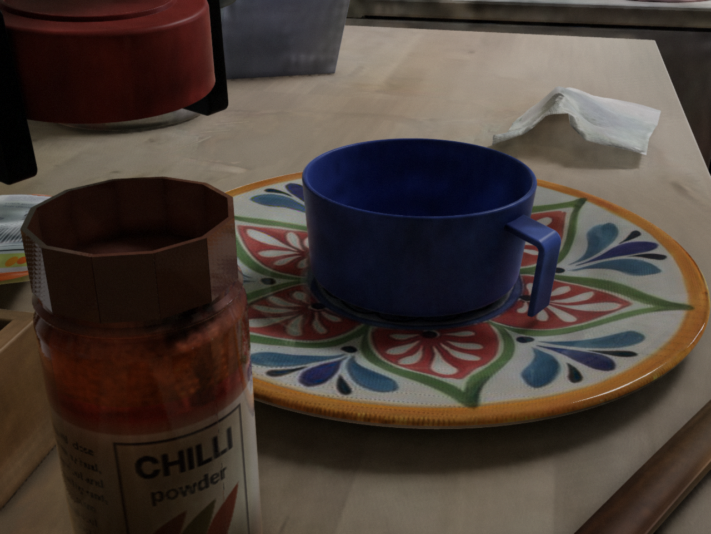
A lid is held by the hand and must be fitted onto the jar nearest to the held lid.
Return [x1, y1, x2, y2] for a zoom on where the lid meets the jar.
[0, 0, 390, 390]
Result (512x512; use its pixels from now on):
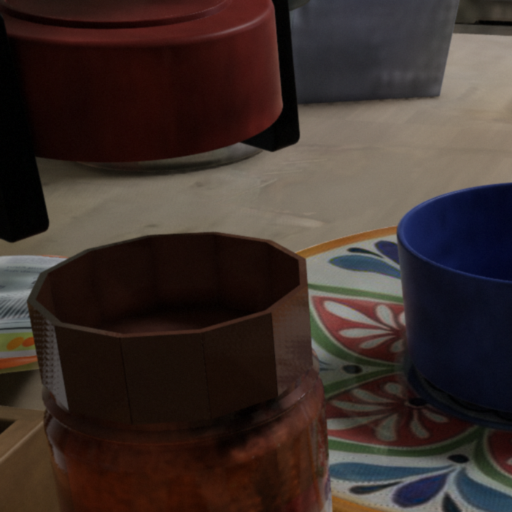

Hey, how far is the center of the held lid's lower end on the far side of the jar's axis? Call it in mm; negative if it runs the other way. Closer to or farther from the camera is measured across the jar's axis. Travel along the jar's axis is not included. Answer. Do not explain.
19.3

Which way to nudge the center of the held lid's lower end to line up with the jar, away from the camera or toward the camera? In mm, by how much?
19.3 mm toward

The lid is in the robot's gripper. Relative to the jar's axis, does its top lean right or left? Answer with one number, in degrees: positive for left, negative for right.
-1

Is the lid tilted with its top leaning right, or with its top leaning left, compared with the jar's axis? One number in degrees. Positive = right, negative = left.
1

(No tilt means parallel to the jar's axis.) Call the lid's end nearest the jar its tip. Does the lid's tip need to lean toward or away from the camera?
It needs to lean toward the camera.
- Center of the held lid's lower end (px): (128,107)
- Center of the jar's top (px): (172,278)
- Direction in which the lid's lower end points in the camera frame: [-0.05, 0.86, 0.51]
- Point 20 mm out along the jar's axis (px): (159,172)
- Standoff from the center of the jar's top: 27.1 mm
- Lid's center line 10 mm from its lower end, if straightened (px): (121,52)
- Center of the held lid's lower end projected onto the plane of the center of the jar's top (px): (146,244)
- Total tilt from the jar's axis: 5°
